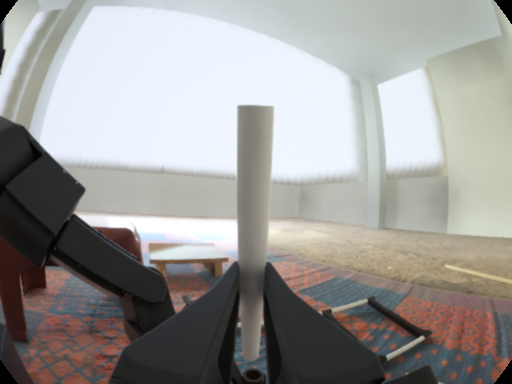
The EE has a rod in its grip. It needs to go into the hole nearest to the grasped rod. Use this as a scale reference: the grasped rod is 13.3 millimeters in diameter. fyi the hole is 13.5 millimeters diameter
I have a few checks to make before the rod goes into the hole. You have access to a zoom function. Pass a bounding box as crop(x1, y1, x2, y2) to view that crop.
crop(210, 284, 310, 384)
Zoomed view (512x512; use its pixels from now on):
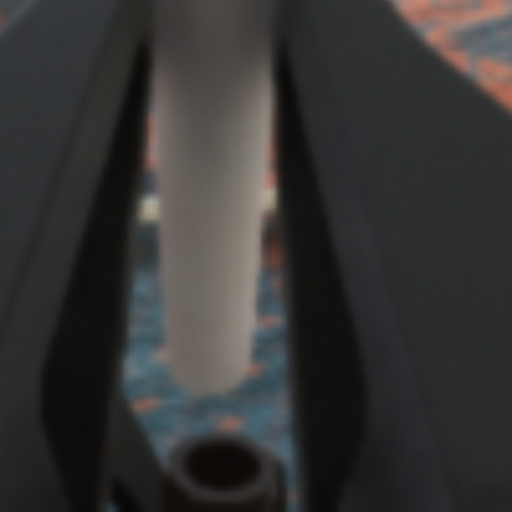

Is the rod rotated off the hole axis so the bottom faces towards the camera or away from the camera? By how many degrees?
Away, 24°

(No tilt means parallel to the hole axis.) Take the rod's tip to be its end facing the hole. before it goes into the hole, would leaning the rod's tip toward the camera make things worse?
no

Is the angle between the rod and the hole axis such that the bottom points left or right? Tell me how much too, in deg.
0°

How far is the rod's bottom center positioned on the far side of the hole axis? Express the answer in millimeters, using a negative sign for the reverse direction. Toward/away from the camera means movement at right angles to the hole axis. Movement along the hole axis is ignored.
-3.5
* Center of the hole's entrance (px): (222,465)
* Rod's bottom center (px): (208,360)
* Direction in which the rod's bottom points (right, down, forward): [-0.02, 0.93, 0.37]
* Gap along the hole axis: 30.9 mm
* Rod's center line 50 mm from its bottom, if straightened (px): (221,109)
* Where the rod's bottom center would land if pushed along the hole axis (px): (201,477)
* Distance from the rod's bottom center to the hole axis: 4.9 mm
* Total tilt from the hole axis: 24°
